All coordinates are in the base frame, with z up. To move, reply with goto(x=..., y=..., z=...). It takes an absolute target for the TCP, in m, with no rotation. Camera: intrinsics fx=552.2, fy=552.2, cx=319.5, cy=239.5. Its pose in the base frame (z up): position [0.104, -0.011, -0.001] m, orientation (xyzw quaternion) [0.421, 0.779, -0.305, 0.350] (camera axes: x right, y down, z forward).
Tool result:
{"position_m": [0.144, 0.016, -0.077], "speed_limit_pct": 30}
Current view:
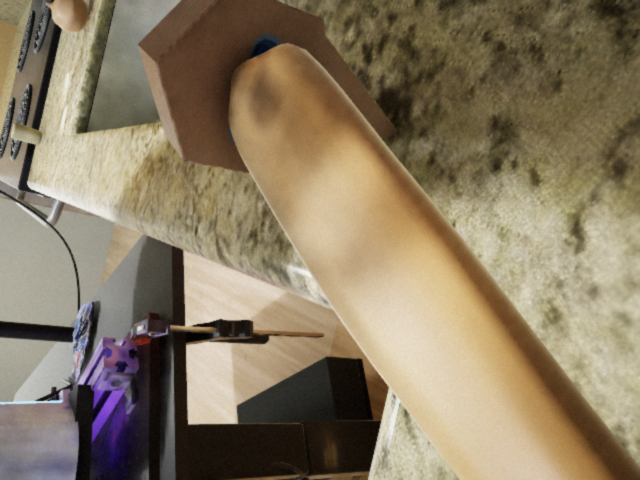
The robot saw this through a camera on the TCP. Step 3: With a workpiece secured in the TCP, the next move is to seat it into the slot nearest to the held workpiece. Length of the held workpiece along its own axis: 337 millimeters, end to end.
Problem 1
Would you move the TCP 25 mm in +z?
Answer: goto(x=0.144, y=0.016, z=-0.052)
